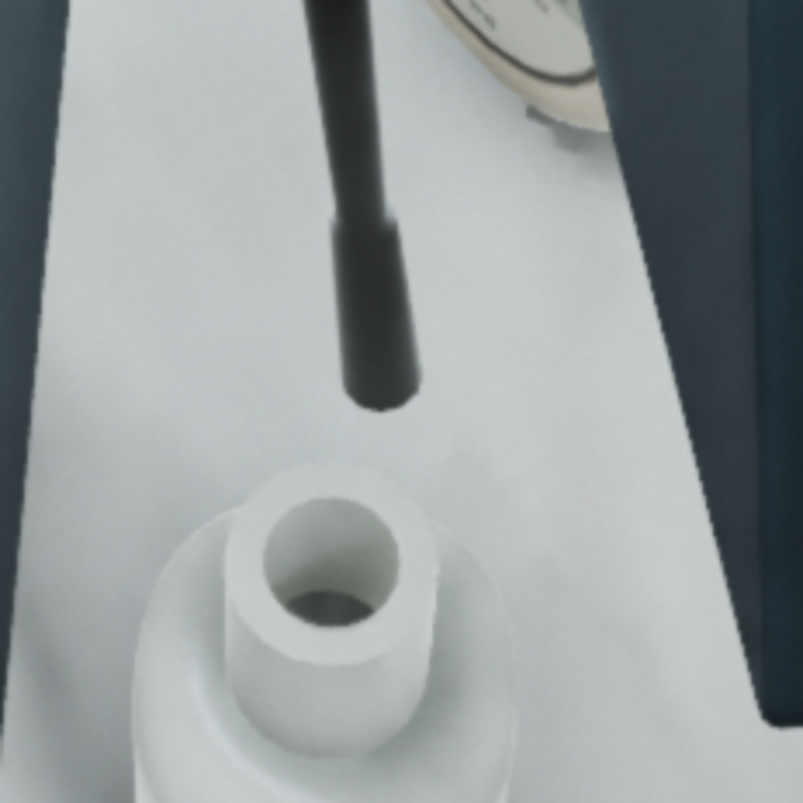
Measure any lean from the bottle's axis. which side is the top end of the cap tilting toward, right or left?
left
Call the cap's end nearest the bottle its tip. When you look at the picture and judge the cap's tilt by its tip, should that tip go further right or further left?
The tip should go further left.
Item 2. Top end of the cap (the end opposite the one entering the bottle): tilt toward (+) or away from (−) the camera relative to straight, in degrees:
-3.2°
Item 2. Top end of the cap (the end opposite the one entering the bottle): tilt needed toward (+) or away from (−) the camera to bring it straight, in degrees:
3.2°
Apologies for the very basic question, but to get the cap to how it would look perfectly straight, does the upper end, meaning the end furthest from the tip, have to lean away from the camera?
No
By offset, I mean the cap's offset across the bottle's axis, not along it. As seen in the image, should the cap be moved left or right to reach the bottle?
Left
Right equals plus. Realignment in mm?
-2 mm
